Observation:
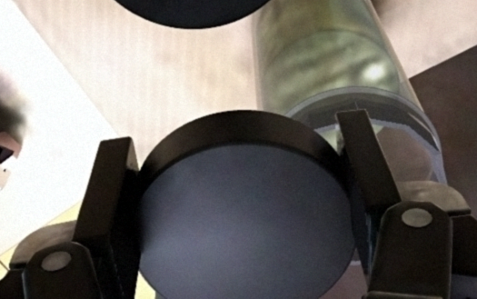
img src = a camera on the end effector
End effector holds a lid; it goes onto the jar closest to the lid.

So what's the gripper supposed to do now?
Move the lid 27.2 mm right and 7.6 mm farther from the camera. Then slide it straight on.
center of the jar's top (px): [357, 195]
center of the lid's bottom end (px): [242, 203]
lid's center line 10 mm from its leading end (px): [244, 231]
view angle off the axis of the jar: 38 degrees
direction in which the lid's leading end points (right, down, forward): [-0.04, -0.46, 0.88]
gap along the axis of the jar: 6.6 mm
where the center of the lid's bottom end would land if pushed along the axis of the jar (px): [242, 186]
